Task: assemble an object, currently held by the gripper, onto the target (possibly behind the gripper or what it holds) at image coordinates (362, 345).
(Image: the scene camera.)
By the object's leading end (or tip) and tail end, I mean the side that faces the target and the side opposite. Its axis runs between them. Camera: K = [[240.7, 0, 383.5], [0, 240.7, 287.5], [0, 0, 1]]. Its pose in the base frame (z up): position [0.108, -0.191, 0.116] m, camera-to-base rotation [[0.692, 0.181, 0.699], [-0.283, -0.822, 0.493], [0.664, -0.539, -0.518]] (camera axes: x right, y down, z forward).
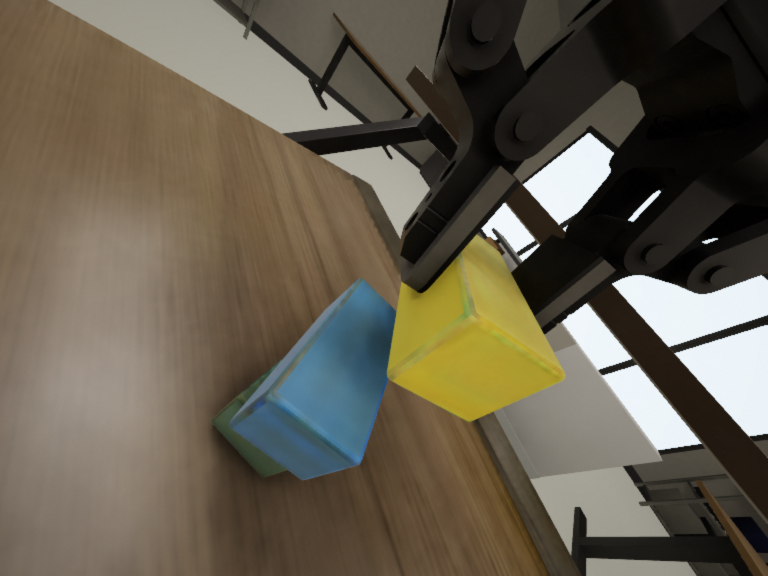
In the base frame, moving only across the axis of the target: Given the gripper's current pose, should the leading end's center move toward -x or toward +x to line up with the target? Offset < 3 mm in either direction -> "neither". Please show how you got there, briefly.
Move toward the bottom of the picture ≈ -6.1 mm, along [0.38, -0.92, 0.00]
Move further from the camera ≈ -19.9 mm, along [0.92, 0.38, 0.00]
x: -6.1 × 0.38 + -19.9 × 0.92 = -20.6 mm
Answer: -x
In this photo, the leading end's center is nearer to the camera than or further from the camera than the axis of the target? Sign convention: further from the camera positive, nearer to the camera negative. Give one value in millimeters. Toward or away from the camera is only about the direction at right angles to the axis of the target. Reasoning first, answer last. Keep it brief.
Leading end at [428, 323], target at [362, 345]
Gap along the axis ≈ 15.1 mm
Pushed straight on, it lands at [400, 341]
Its miss has a component of 34.3 px further from the camera
Scale that way ≈ 1.72 px/mm
Offset = 34.3 / 1.72 = 19.9 mm
Answer: 19.9
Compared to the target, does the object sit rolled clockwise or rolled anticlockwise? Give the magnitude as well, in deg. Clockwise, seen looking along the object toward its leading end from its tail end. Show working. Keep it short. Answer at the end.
Across its leading end, its midline runs from [396, 303] to [458, 342]
Matched to the target, that would run from [397, 299] to [459, 346]
So it's rolled about 9° anticlockwise
Answer: 9° anticlockwise
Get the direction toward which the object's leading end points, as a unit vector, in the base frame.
[0.11, -0.09, -0.99]
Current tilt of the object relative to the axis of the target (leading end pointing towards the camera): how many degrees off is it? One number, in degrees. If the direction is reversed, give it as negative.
-4
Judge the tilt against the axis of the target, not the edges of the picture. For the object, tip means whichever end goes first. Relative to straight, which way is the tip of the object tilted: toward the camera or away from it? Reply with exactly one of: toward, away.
away
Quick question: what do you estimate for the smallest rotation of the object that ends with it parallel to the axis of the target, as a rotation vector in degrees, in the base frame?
[5, 6, 0]
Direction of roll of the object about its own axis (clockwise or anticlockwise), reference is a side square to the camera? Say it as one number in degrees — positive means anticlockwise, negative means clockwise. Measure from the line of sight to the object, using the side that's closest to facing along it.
31
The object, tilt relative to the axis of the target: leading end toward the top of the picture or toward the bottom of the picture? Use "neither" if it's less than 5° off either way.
Down
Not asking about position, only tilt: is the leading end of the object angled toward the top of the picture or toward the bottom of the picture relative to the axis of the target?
Down
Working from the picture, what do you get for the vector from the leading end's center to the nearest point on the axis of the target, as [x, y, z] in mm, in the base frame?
[-20.8, -2.1, 0.0]
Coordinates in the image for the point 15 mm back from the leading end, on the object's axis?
[458, 298]
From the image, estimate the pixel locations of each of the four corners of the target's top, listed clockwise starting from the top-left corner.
[361, 275], [408, 321], [364, 468], [268, 393]
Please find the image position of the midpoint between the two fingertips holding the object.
[463, 290]
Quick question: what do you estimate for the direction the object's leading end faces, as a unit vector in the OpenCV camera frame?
[-0.55, 0.63, 0.54]
